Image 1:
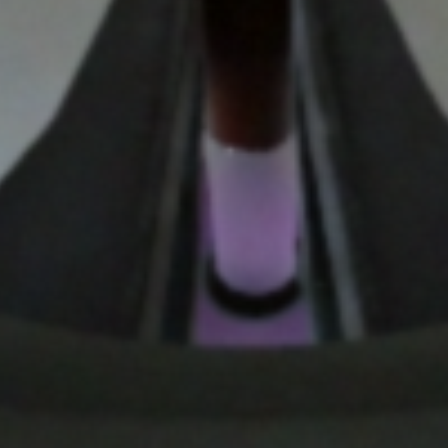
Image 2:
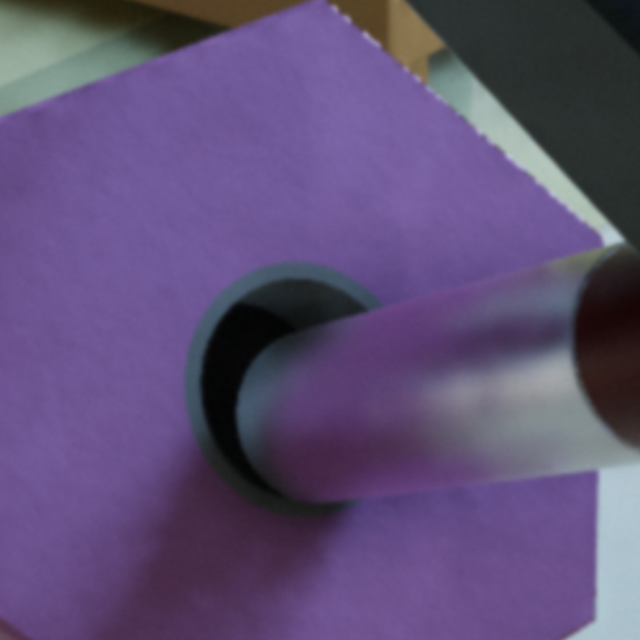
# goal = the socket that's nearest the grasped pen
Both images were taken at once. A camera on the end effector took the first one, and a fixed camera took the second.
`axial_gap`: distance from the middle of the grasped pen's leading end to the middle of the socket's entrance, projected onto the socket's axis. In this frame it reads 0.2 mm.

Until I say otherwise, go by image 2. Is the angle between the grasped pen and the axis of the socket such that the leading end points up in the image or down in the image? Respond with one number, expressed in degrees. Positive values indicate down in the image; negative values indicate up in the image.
-1

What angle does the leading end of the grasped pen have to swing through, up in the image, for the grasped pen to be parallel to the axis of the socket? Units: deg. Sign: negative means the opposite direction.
-1

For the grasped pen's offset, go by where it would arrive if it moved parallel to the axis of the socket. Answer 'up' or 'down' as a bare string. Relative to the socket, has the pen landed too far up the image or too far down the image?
down

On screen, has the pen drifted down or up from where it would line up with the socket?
Down
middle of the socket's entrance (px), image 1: (255, 275)
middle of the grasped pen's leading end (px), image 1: (256, 264)
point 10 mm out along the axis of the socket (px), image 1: (253, 247)
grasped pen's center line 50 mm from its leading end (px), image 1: (250, 74)
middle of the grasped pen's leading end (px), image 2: (312, 416)
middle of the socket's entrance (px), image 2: (303, 388)
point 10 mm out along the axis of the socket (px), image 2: (372, 369)
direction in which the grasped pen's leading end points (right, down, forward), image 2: [-0.52, 0.18, 0.84]
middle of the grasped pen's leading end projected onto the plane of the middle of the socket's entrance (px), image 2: (310, 417)
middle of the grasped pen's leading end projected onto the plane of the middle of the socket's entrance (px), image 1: (256, 264)
